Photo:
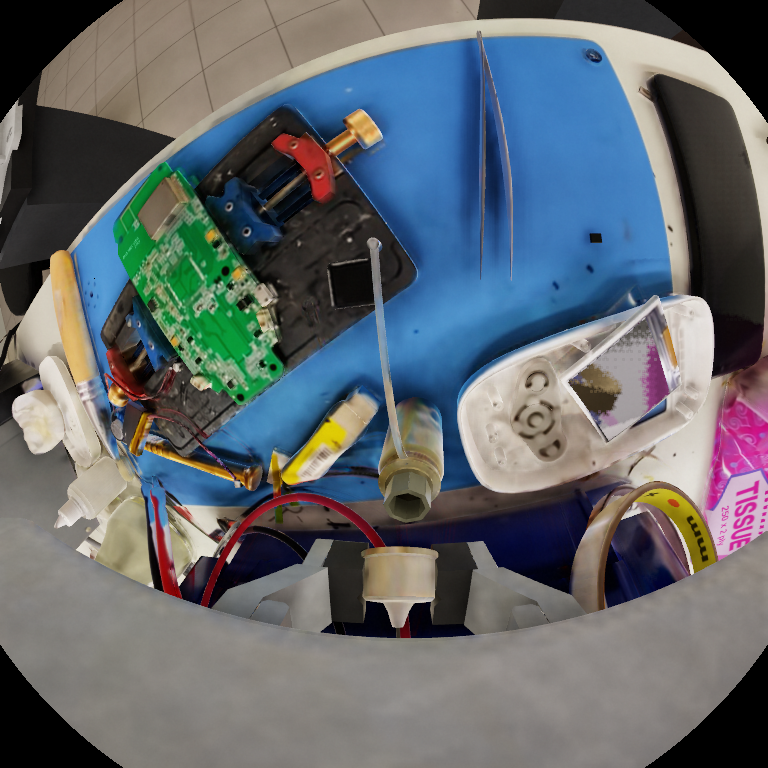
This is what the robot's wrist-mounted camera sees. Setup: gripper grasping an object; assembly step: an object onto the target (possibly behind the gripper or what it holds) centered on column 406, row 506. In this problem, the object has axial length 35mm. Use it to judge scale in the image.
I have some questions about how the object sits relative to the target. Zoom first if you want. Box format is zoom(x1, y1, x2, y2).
zoom(270, 440, 520, 690)
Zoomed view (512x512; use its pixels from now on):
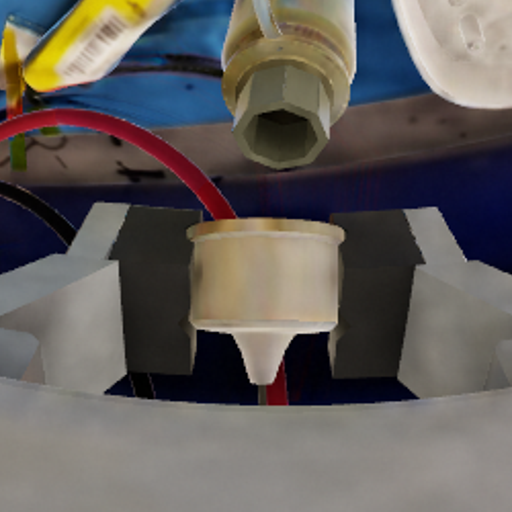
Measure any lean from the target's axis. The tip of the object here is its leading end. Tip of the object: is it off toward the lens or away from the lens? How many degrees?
Toward the lens, 26°
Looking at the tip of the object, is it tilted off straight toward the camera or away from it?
Toward
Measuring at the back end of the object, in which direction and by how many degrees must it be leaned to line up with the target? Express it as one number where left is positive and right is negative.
+6°
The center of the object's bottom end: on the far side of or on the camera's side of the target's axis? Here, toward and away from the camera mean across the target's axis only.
Far side
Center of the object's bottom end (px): (265, 234)
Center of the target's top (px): (280, 136)
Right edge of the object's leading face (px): (344, 234)
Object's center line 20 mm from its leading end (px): (261, 389)
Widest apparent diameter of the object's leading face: 158 px
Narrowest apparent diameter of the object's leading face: 30 px
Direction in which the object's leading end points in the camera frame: [0.04, -0.75, 0.67]
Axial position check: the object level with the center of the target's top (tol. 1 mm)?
No
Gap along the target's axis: 16.6 mm
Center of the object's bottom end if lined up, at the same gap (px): (269, 226)
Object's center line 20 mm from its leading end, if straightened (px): (245, 373)
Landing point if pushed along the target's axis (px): (277, 145)
